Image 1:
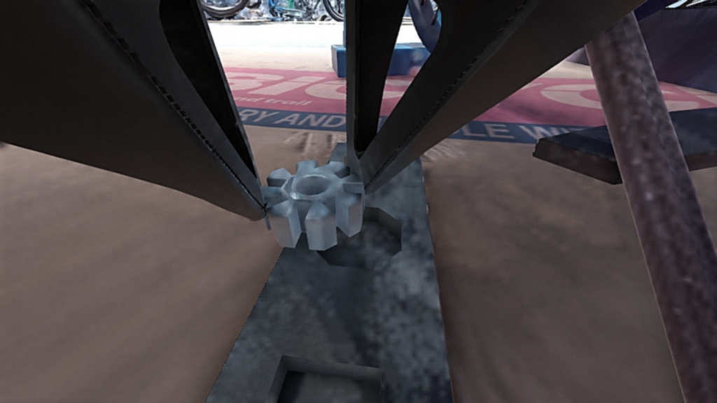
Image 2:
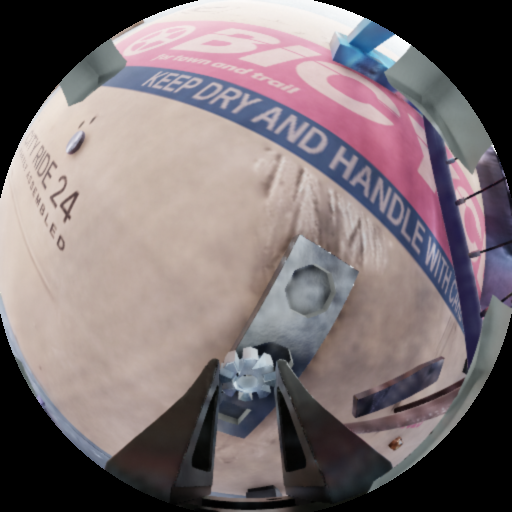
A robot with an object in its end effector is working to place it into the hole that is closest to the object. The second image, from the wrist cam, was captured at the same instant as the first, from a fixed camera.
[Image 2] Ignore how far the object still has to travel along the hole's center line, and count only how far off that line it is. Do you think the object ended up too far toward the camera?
Yes
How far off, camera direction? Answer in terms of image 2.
4 mm too close to the camera.
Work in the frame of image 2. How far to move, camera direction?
4 mm away from the camera.
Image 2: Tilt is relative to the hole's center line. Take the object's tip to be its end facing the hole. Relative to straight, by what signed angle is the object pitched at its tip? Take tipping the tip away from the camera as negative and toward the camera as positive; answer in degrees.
+3°
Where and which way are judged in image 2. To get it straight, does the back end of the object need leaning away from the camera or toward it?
Toward the camera
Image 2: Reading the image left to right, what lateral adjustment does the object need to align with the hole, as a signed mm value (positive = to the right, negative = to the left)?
+13 mm
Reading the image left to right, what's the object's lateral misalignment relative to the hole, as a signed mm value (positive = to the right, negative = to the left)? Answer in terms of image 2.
-13 mm
